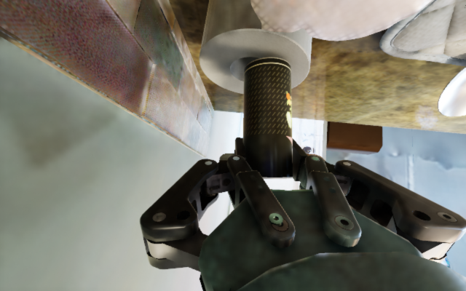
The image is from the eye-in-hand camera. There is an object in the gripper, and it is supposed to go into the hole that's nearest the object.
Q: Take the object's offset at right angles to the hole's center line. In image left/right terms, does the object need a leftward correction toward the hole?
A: Yes
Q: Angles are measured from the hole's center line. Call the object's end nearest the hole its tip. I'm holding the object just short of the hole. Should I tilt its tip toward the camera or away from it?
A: Away from the camera.
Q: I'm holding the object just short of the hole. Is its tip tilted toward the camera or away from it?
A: Toward the camera.
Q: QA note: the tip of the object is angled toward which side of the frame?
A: Left
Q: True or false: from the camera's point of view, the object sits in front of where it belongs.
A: True
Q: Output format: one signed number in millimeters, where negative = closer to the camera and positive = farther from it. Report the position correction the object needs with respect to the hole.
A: 8.9
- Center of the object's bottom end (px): [266, 69]
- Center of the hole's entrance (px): [252, 71]
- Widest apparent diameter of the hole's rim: 46 px
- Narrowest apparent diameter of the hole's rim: 26 px
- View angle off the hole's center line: 58°
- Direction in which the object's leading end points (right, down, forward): [0.01, -0.99, 0.11]
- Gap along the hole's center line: 2.9 mm
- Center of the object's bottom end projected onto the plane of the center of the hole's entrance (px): [267, 66]
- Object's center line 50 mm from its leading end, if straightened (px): [260, 125]
